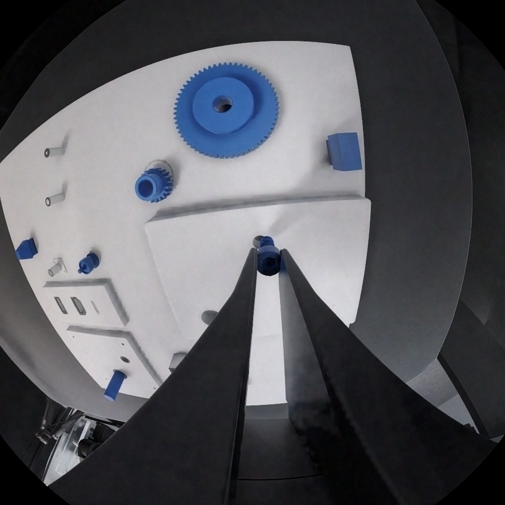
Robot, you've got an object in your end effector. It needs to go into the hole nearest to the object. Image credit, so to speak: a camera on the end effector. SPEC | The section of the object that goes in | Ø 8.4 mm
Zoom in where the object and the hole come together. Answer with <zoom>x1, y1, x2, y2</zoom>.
<zoom>220, 190, 320, 290</zoom>
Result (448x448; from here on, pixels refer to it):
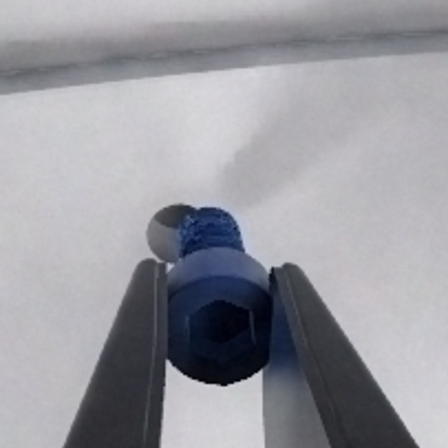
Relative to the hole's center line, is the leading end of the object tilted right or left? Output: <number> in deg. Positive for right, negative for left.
1
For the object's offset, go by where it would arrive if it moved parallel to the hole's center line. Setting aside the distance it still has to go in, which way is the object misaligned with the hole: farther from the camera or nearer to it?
Nearer
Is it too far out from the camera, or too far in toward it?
Too far in toward the camera, 3.2 mm.
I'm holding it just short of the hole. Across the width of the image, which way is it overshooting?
To the right.
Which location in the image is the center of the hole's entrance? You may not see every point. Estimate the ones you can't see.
(179, 235)
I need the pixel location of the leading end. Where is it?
(208, 235)
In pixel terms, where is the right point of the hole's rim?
(211, 231)
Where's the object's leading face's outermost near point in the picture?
(205, 204)
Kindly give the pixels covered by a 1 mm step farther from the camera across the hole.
6.7
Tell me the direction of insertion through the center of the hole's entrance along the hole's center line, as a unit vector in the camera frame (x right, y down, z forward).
[0.00, -0.42, 0.91]
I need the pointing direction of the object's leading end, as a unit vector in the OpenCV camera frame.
[0.02, -0.40, 0.92]
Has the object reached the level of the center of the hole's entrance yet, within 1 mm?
No
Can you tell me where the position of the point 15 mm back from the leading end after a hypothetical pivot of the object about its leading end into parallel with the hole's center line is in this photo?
(215, 283)
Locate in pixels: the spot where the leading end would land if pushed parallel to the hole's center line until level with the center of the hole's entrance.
(204, 210)
